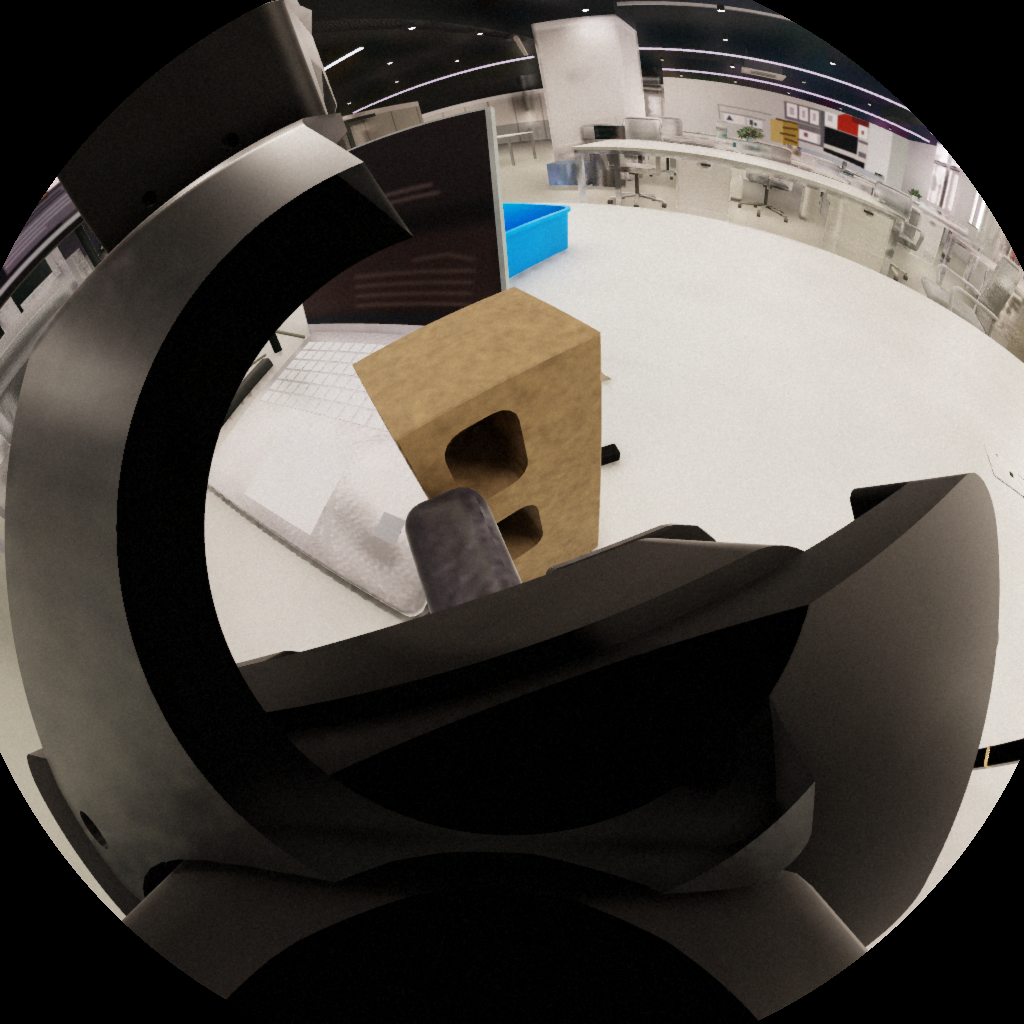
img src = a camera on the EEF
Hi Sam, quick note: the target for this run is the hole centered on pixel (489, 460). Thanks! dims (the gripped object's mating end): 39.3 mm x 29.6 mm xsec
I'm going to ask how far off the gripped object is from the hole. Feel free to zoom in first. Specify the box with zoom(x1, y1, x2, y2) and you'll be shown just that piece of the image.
zoom(240, 280, 560, 600)
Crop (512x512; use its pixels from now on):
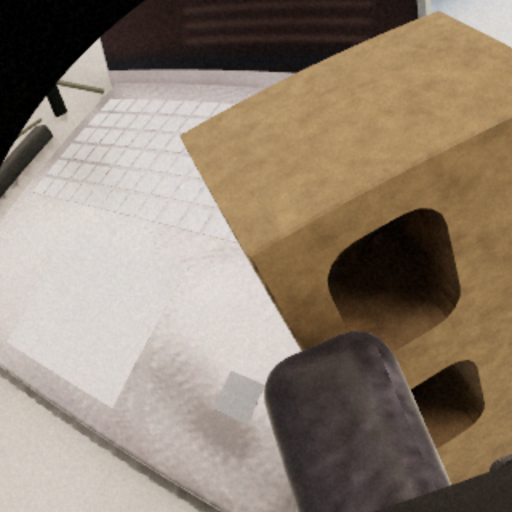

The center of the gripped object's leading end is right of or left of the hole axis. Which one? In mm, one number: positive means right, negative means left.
-23.7

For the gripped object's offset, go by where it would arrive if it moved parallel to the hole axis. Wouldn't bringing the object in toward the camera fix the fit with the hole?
Yes

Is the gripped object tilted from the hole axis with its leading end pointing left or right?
right

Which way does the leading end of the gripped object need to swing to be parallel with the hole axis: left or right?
left

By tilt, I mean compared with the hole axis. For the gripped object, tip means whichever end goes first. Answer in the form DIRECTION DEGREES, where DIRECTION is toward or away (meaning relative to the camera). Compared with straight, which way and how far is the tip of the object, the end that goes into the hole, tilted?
toward 6

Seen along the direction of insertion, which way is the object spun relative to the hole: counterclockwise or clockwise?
It's spun counterclockwise.

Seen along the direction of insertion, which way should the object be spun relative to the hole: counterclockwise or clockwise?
It should be spun clockwise.

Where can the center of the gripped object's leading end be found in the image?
(332, 370)

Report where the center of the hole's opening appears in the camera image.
(399, 288)

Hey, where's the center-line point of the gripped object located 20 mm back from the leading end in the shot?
(360, 446)

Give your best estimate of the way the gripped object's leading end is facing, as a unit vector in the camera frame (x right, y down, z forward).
[-0.37, -0.82, 0.44]

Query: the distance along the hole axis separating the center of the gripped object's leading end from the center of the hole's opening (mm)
4.9

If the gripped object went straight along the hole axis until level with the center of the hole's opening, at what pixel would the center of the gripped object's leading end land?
(324, 357)
